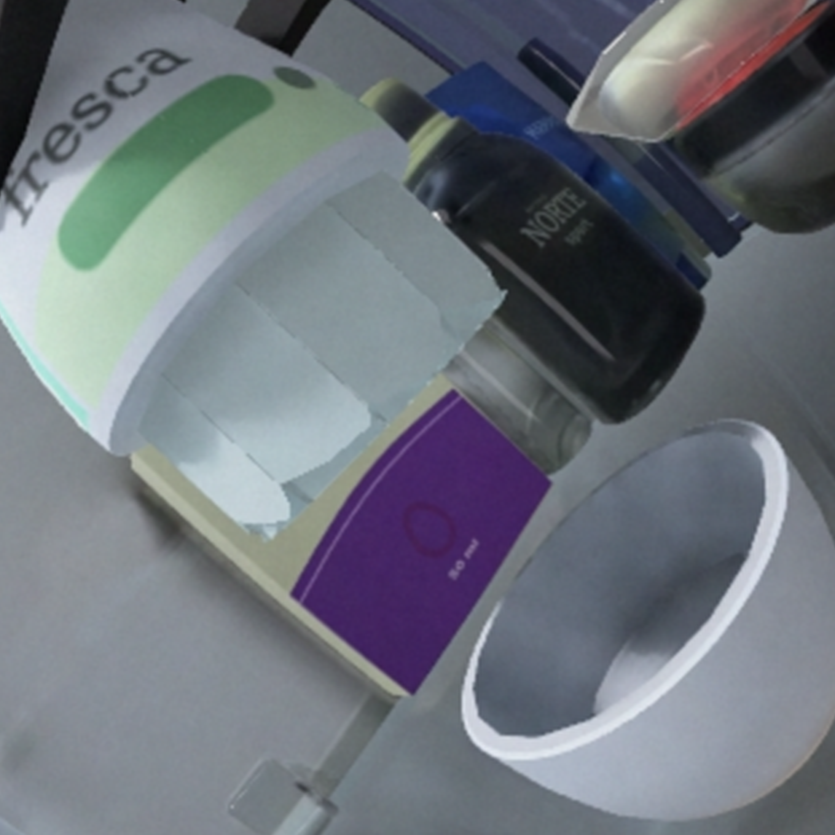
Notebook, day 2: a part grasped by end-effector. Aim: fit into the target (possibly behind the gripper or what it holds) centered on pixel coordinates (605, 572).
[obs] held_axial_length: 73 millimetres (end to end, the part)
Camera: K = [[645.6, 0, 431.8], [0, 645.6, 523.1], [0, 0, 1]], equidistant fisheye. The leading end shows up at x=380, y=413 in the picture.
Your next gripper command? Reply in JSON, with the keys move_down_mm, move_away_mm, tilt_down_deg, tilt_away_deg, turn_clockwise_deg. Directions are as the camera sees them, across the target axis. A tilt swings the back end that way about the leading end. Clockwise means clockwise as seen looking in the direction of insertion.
{"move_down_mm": -4.5, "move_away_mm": -10.0, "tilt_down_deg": 2, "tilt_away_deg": 2, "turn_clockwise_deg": 0}
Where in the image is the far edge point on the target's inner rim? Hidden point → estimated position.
x=556, y=531
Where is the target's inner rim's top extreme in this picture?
x=727, y=431
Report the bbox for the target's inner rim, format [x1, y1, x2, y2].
[473, 431, 765, 737]
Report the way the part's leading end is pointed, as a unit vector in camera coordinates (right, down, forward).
[0.71, 0.67, 0.23]
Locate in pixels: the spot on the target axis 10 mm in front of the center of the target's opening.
x=551, y=520
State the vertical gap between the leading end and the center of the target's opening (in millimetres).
33.5
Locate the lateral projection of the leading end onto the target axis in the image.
x=405, y=387
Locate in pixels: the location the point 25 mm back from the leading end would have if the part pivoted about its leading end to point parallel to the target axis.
x=239, y=290
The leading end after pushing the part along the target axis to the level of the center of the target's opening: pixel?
x=560, y=576
